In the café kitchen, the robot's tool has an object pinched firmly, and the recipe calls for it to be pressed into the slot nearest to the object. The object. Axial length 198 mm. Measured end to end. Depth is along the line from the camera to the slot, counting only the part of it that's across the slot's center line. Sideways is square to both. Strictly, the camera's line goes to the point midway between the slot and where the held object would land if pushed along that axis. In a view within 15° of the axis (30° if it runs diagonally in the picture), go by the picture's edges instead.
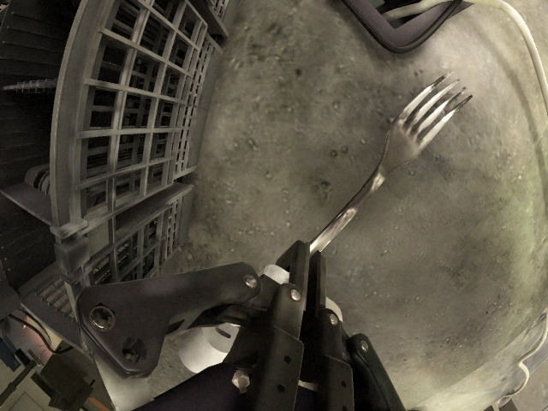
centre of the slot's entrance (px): (222, 333)
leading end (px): (232, 324)
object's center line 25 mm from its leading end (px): (252, 305)
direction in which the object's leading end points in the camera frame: [-0.62, 0.74, 0.28]
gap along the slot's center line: 0.0172 m
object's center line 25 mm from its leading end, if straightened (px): (252, 305)
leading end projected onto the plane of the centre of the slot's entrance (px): (220, 335)
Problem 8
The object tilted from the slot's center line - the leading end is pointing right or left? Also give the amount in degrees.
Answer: 1° left
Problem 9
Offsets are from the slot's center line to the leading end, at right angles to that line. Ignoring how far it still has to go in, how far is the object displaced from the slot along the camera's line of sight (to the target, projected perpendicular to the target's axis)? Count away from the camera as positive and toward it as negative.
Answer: -3.6 mm
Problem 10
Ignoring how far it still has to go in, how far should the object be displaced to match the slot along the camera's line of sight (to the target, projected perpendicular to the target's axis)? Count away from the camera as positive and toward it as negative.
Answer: +3.6 mm
